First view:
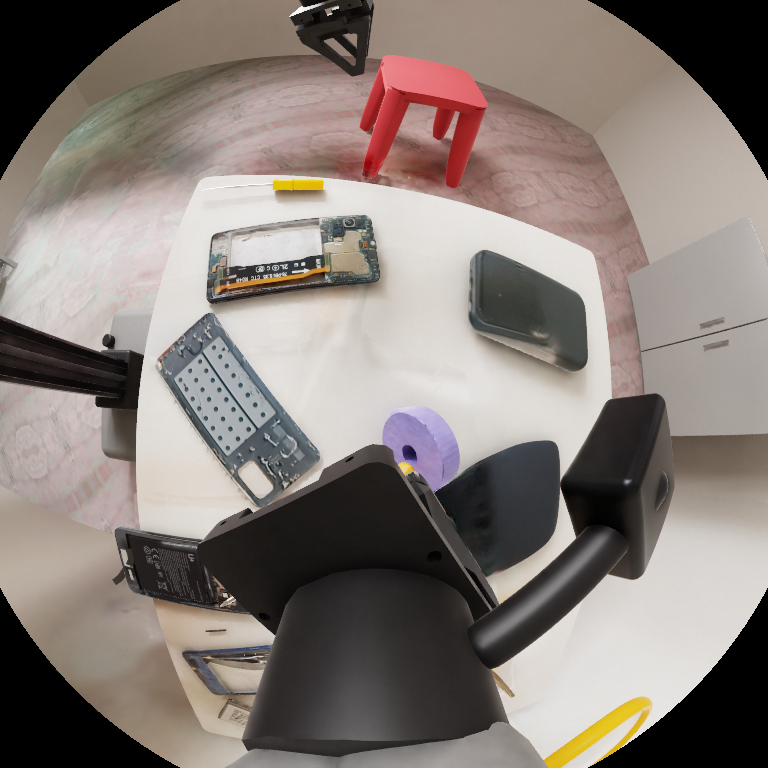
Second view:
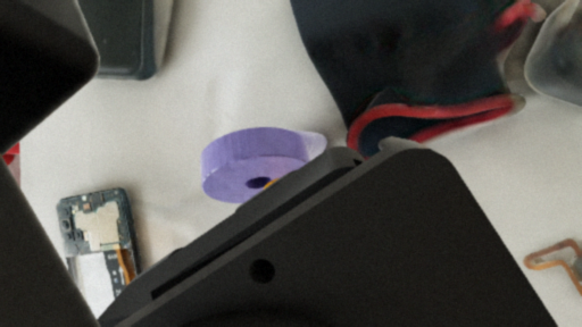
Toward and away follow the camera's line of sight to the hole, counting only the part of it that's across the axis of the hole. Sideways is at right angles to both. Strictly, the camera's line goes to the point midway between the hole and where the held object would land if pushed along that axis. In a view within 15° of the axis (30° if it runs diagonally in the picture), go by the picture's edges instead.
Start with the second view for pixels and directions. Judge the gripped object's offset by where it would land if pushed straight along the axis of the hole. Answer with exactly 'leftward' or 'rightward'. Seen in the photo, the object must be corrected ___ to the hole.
leftward

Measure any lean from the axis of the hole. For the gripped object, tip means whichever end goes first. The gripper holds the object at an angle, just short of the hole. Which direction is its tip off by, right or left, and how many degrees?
Left, 16 degrees

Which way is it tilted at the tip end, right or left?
left

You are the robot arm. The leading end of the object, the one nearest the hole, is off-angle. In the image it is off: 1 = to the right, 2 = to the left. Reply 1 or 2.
2

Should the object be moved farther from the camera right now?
Yes

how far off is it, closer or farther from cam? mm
closer, 3.5 mm

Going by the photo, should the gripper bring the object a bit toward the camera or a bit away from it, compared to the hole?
A bit away from the camera, 3.5 mm.
